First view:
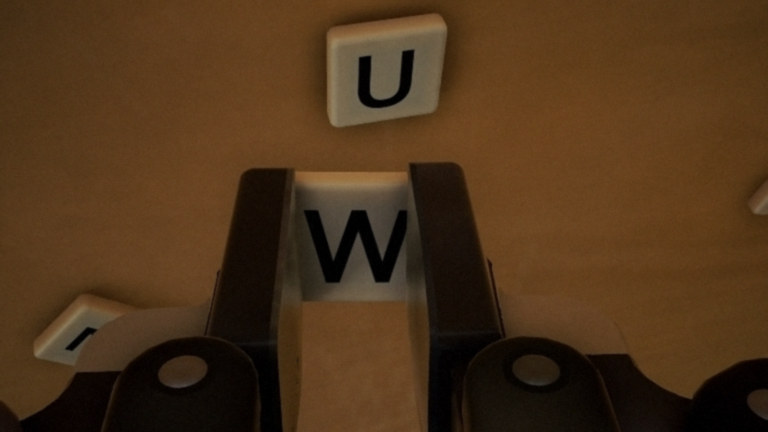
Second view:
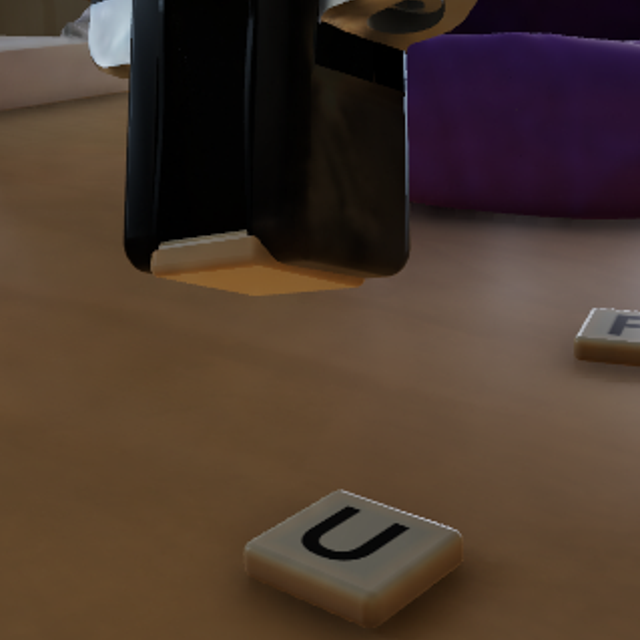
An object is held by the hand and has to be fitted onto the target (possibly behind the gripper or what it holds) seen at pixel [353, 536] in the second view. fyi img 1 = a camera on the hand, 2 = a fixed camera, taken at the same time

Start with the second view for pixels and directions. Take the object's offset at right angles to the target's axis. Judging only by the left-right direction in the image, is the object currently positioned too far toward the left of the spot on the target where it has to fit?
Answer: Yes
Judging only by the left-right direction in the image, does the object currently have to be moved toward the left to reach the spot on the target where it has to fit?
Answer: No
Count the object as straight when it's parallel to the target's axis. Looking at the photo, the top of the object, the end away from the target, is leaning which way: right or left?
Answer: right
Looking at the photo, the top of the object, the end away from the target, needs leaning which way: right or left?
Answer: left
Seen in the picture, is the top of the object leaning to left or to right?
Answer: right
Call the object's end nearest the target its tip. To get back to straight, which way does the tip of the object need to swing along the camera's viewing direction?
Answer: Away from the camera
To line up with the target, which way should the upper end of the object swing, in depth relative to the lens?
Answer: Toward the lens
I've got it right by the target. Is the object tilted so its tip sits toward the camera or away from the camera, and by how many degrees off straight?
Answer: Tip toward the camera, 24.9°
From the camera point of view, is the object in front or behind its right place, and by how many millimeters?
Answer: Behind, 8 mm
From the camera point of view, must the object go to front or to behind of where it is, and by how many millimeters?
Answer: To front, 8 mm
